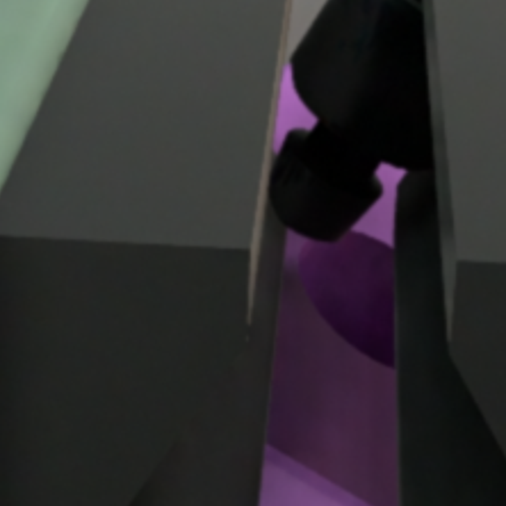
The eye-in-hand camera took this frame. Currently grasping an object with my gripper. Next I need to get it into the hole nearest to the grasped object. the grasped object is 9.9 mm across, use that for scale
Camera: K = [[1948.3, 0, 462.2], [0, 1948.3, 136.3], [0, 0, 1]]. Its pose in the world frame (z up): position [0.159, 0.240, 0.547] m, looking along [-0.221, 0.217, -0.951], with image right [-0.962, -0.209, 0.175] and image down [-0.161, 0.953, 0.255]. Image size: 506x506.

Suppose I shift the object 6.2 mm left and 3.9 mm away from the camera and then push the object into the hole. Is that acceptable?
Not yet. That move goes the wrong way. Swing the object's back end 4 degrees right and 9 degrees towards the camera, pivoting on its leading end. Shift the object 6.2 mm right and 3.9 mm away from the camera. Then slide it straight in.
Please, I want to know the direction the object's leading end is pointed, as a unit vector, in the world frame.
[0.33, 0.93, -0.18]
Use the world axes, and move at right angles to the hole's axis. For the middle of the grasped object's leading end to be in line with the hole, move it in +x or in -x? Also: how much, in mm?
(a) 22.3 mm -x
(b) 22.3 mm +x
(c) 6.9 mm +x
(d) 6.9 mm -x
d
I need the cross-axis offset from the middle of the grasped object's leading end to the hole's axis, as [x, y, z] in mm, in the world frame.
[-6.9, 1.9, -1.7]
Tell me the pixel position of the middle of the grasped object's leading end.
[298, 217]
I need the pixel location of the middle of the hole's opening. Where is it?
[381, 300]
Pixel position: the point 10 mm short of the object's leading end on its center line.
[399, 67]
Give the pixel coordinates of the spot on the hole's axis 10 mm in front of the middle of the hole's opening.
[483, 175]
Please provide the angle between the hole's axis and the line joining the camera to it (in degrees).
58 degrees
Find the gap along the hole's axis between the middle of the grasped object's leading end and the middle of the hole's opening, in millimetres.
3.3 mm
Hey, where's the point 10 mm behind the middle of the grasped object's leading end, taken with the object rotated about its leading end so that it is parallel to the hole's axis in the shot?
[402, 83]
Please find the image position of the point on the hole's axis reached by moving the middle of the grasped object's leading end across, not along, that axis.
[413, 260]
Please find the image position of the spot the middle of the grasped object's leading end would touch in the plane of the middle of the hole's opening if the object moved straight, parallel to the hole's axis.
[266, 259]
